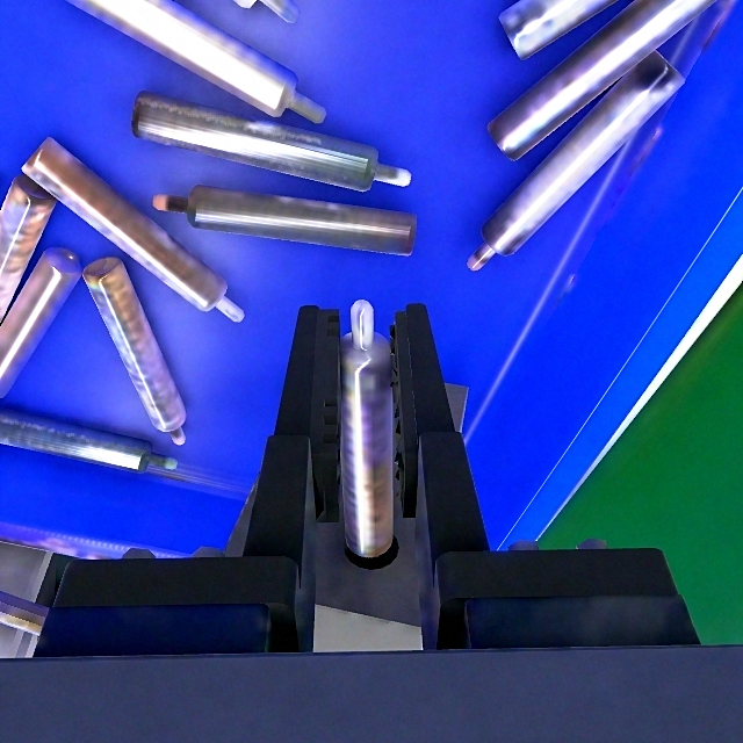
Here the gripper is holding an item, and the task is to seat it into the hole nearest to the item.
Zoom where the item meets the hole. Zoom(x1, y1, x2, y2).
zoom(290, 380, 510, 600)
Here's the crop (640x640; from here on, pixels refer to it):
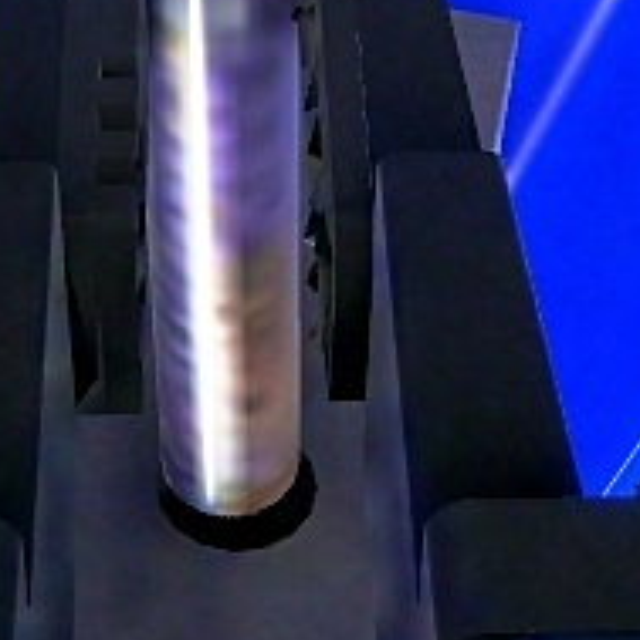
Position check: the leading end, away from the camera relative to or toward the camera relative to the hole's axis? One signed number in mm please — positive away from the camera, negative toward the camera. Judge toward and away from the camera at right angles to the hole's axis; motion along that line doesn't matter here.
0.6
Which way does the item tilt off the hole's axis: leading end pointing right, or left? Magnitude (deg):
4° right
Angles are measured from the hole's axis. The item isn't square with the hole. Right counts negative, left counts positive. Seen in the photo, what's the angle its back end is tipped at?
4°
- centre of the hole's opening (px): (235,484)
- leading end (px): (230,465)
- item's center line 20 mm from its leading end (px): (224,290)
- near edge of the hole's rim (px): (231,551)
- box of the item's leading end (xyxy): [162, 412, 299, 521]
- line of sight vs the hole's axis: 38°
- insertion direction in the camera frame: [-0.04, 0.77, 0.64]
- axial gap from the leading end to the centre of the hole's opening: 1.5 mm
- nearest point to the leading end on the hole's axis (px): (236,472)
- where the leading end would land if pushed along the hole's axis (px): (230,477)
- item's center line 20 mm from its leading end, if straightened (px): (241,293)
